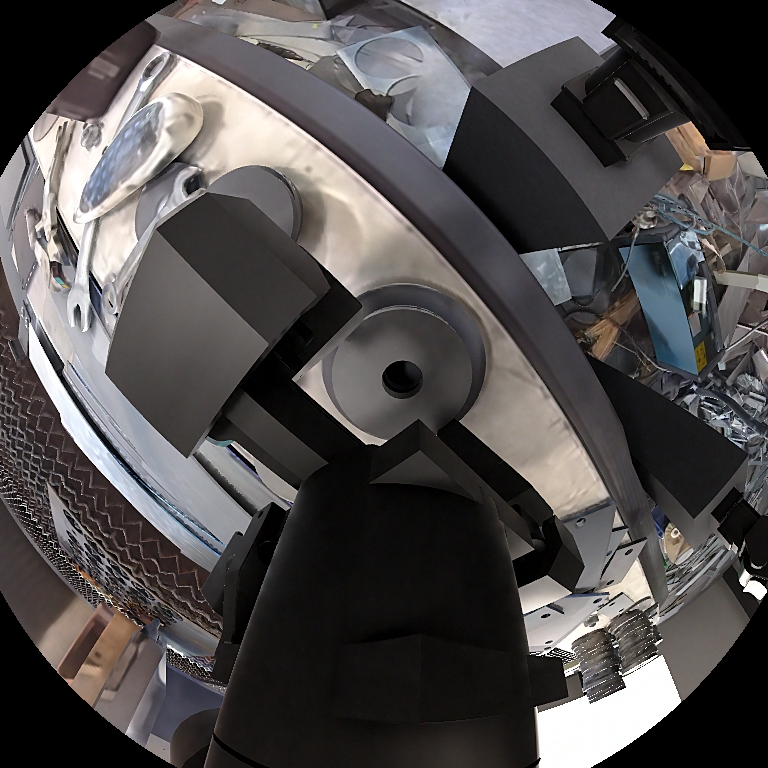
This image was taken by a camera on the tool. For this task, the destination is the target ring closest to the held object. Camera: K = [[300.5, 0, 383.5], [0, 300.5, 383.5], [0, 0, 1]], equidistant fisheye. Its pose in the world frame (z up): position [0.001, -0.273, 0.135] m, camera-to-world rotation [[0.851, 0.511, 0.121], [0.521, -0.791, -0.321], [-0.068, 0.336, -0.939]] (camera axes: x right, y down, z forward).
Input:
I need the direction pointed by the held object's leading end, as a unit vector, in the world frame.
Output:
[-0.08, 0.03, -1.00]
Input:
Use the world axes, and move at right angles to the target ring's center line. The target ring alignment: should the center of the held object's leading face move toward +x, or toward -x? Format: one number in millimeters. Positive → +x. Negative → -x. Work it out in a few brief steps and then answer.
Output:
Move to the right ≈ 0.5 mm, along [0.86, 0.51, 0.00]
Move away from the viewer ≈ 0.4 mm, along [0.51, -0.86, 0.00]
x: 0.5 × 0.86 + 0.4 × 0.51 = 0.6 mm
So: +0.6
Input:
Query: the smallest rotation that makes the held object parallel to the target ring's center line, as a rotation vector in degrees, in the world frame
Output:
[-2, -4, 0]
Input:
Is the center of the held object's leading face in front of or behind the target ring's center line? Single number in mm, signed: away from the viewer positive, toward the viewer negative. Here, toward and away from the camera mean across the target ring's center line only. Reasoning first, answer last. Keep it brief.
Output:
Leading end at [402, 374], target ring at [403, 372]
Gap along the axis ≈ 6.7 mm
Pushed straight on, it lands at [402, 371]
Its miss has a component of 0.7 px toward the viewer
Scale that way ≈ 1.69 px/mm
Offset = 0.7 / 1.69 = 0.4 mm
So: -0.4
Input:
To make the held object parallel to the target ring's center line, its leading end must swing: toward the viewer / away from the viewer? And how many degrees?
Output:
away, 4°
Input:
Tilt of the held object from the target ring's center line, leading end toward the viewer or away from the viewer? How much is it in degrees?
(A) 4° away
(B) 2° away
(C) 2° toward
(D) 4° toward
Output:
D
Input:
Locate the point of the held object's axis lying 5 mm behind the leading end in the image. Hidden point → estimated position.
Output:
[402, 378]
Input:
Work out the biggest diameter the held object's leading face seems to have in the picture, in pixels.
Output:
134 px
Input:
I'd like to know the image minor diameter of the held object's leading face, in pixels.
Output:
125 px
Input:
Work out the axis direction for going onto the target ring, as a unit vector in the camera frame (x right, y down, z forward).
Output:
[0.07, -0.34, 0.94]
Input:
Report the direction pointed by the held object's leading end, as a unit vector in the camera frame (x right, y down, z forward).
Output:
[0.02, -0.40, 0.92]
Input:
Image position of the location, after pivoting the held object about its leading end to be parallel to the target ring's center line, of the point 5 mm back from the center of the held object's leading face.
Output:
[401, 377]
